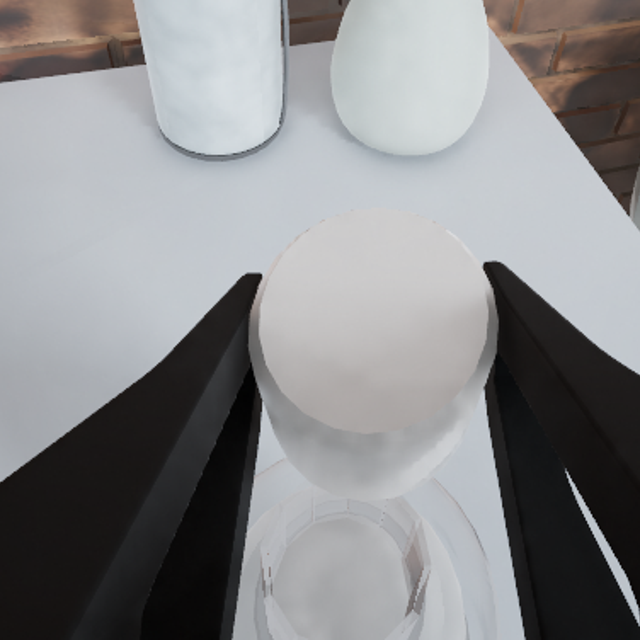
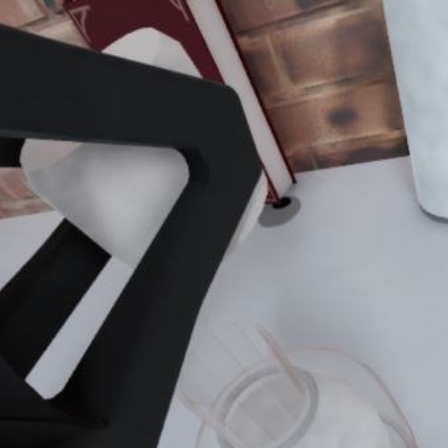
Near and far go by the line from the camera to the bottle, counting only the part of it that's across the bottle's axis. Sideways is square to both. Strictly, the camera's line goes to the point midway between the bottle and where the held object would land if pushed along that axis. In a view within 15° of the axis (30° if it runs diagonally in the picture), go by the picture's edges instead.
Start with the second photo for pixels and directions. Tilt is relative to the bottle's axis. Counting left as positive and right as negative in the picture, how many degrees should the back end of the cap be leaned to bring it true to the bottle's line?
-9°

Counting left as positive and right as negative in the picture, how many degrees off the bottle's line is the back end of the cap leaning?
9°

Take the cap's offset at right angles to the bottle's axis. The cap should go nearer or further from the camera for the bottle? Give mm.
Nearer, 5.1 mm.

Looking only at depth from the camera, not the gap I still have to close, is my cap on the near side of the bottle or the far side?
It's on the far side.

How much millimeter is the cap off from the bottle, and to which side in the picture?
17.9 mm to the right
